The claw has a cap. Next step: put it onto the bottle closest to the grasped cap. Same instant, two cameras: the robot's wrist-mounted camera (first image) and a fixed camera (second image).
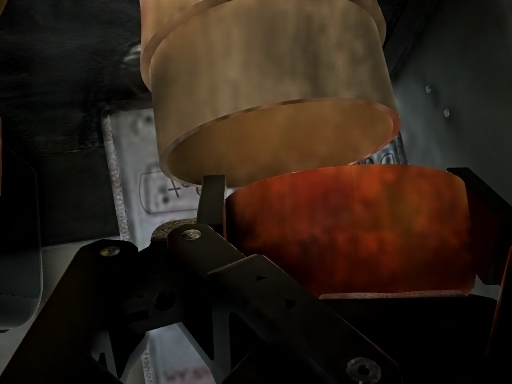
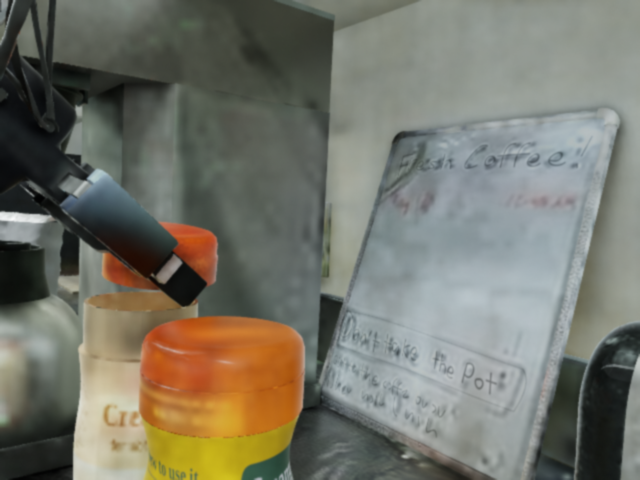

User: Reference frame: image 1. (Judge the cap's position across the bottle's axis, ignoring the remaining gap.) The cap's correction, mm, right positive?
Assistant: -15 mm

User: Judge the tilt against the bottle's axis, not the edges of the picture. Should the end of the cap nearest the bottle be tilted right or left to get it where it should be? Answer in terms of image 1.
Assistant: left

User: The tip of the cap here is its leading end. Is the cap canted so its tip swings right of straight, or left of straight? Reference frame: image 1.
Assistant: Right

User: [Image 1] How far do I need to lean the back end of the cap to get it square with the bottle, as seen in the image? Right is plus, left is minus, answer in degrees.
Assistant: 7°

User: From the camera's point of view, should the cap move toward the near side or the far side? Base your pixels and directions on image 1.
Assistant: Toward the near side.
